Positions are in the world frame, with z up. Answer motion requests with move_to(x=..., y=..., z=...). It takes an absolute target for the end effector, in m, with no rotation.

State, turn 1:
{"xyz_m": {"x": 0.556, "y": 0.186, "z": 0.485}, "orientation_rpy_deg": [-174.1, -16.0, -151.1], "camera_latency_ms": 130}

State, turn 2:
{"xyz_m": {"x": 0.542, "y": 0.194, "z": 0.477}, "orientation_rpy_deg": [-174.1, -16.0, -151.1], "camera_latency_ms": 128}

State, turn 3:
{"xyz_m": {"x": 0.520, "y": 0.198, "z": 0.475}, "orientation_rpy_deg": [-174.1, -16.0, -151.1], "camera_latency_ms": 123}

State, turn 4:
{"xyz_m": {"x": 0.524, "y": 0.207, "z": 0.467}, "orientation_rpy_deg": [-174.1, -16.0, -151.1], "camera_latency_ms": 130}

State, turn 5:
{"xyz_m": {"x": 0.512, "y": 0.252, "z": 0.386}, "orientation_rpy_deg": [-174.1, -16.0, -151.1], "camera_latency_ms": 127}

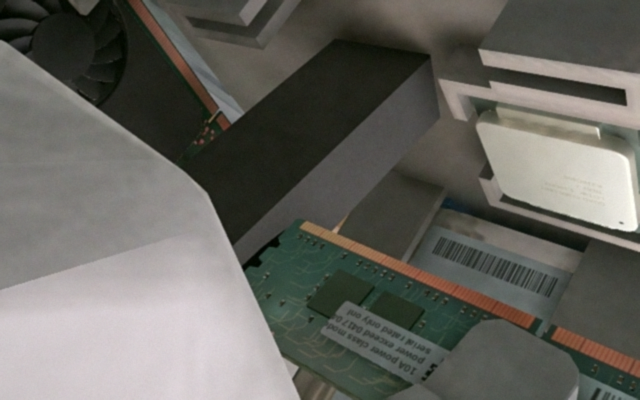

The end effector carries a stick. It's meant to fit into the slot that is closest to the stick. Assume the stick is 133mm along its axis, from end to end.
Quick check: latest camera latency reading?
127 ms

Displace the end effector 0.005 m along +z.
move_to(x=0.512, y=0.252, z=0.391)
